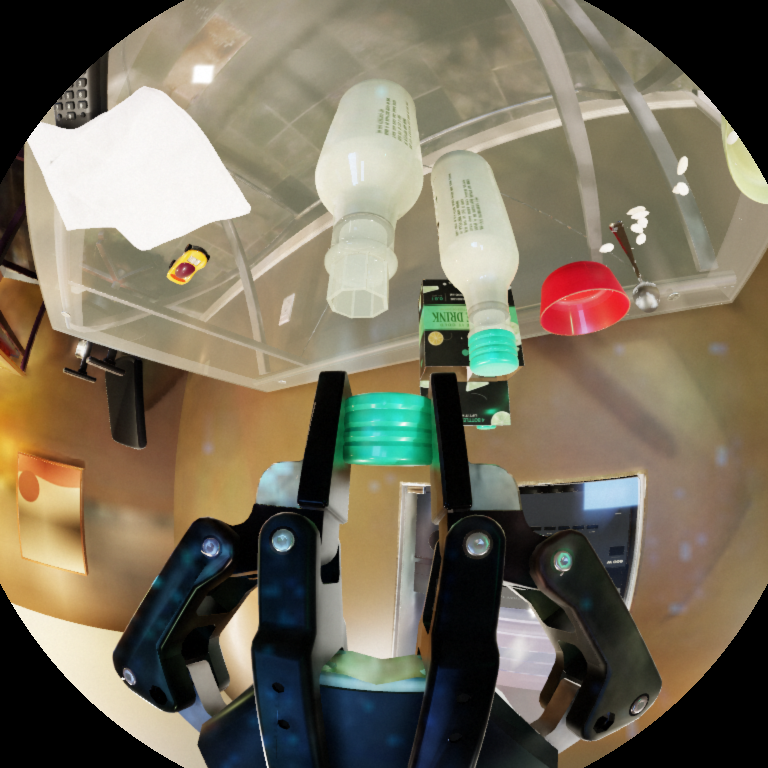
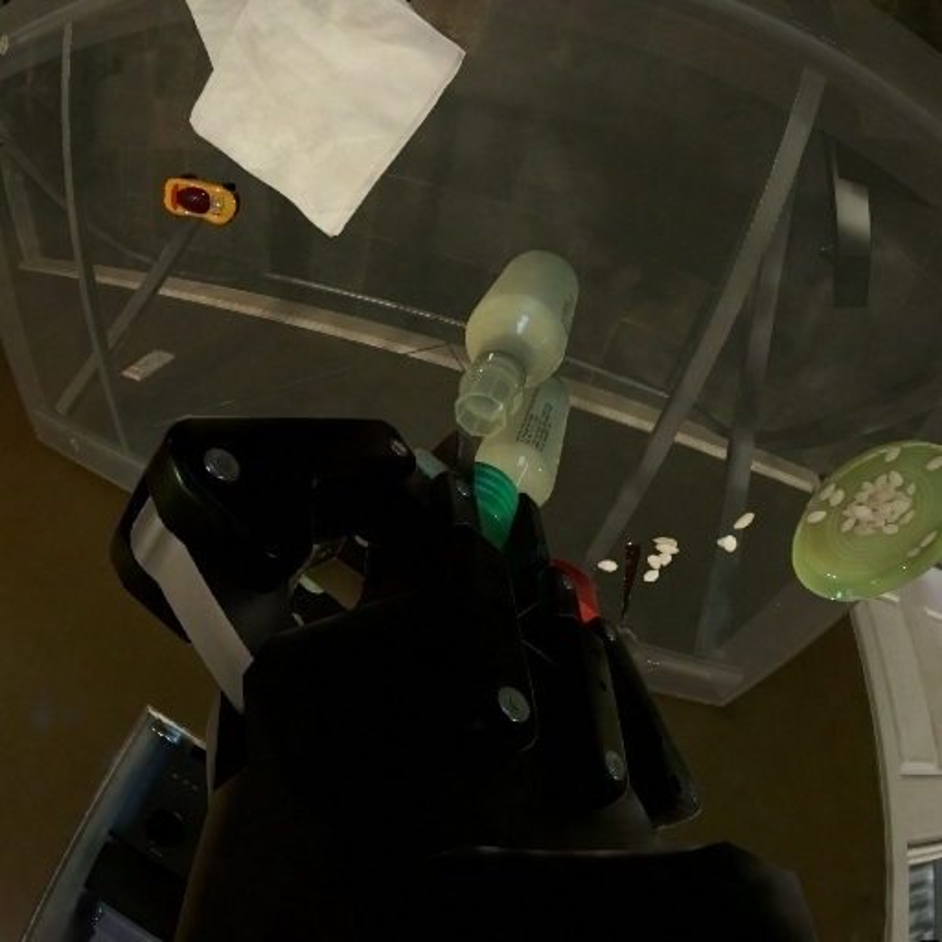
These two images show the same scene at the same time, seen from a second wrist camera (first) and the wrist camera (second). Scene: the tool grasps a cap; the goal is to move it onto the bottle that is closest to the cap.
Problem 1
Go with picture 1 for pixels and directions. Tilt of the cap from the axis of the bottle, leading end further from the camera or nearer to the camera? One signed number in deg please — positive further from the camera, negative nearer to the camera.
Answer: 0
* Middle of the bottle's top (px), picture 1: (357, 304)
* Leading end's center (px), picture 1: (389, 401)
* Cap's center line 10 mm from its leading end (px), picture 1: (388, 437)
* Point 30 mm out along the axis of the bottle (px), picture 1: (352, 395)
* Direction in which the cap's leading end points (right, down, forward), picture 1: [0.02, -0.96, 0.26]
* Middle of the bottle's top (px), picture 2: (480, 415)
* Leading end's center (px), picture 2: (479, 491)
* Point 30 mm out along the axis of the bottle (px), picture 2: (457, 465)
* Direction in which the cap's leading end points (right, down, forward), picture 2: [0.26, -0.62, 0.74]
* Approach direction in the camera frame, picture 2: [0.26, -0.62, 0.74]
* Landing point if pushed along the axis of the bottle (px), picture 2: (500, 435)
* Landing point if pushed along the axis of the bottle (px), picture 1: (391, 303)
